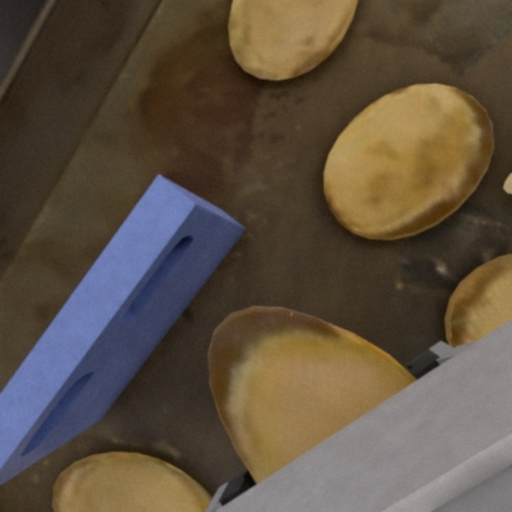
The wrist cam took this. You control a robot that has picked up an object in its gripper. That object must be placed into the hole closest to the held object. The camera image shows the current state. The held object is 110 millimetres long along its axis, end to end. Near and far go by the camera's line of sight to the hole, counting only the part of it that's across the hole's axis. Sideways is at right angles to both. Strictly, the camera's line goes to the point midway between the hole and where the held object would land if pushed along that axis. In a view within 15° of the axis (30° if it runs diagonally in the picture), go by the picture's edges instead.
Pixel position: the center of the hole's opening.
(157, 279)
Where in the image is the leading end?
(223, 321)
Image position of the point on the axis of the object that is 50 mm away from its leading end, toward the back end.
(320, 424)
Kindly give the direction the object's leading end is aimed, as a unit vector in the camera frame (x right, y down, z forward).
[-0.70, -0.70, 0.13]
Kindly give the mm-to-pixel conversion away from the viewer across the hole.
0.8
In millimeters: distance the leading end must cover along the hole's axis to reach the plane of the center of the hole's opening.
33.1 mm
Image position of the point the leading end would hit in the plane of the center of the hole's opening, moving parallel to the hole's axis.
(158, 266)
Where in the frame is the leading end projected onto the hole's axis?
(218, 332)
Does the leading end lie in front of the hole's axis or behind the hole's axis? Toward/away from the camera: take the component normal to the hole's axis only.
in front
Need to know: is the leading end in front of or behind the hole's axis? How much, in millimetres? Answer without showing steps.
in front, 8.9 mm
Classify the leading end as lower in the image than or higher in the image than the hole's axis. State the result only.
higher
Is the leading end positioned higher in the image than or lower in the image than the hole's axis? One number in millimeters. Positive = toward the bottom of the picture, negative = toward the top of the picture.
-4.3
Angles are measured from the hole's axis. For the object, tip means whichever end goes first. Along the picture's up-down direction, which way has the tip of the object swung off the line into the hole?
Upward
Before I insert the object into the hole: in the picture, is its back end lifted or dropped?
Dropped
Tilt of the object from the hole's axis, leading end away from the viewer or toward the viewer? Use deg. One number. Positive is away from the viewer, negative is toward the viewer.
-3.9
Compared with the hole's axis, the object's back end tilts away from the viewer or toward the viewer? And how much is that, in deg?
away, 3.9°
